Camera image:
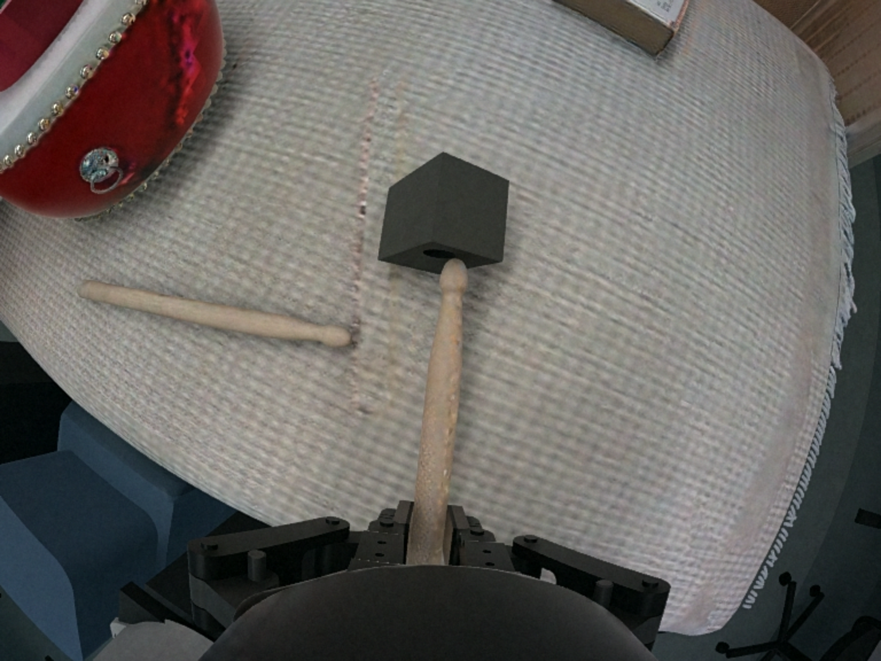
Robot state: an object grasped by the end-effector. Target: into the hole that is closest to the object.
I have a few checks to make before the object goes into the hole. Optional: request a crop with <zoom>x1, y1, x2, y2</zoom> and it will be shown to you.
<zoom>360, 240, 510, 390</zoom>
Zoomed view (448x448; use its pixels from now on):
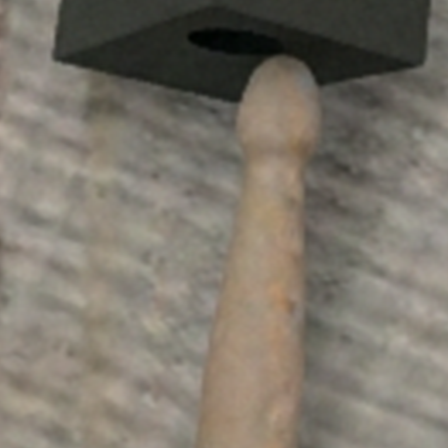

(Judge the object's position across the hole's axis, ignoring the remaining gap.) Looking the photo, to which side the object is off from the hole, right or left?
Right

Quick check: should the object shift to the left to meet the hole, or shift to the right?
It should shift to the left.

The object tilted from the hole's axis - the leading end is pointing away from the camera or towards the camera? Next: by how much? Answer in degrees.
7° away

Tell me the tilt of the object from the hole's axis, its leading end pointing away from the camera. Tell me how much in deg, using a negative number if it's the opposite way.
7

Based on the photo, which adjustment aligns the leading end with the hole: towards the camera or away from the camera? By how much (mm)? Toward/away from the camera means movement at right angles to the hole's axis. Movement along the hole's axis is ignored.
Hard to tell from this view: somewhere between 5 mm towards and 5 mm away. A closer look or another angle would help.

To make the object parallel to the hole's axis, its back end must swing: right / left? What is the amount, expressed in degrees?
1° left

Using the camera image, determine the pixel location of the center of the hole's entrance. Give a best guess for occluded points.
(236, 42)

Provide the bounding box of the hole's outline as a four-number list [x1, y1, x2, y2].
[187, 28, 286, 55]

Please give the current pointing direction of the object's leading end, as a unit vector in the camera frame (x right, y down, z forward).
[0.10, -0.98, 0.18]

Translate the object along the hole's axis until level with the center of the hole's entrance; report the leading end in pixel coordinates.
(286, 51)
